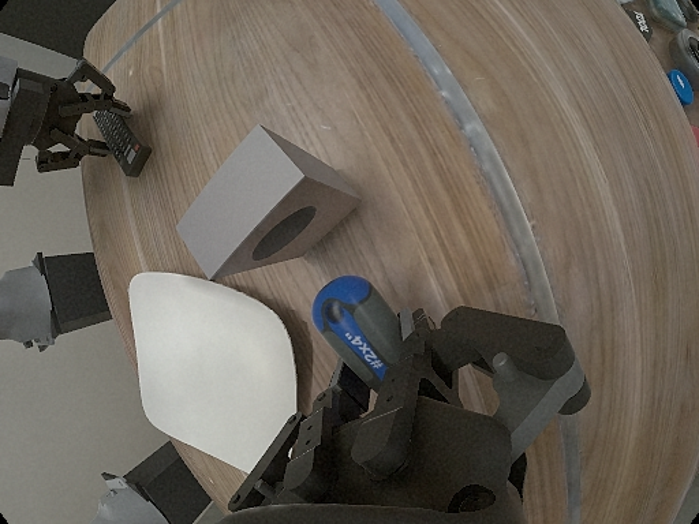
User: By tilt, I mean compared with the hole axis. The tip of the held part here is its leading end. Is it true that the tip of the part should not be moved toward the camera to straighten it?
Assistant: No
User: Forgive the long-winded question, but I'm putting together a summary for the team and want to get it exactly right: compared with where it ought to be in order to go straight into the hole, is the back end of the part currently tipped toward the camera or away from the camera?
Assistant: Toward
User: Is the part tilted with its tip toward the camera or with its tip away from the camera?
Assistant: It's tilted 2° with its tip away from the camera.
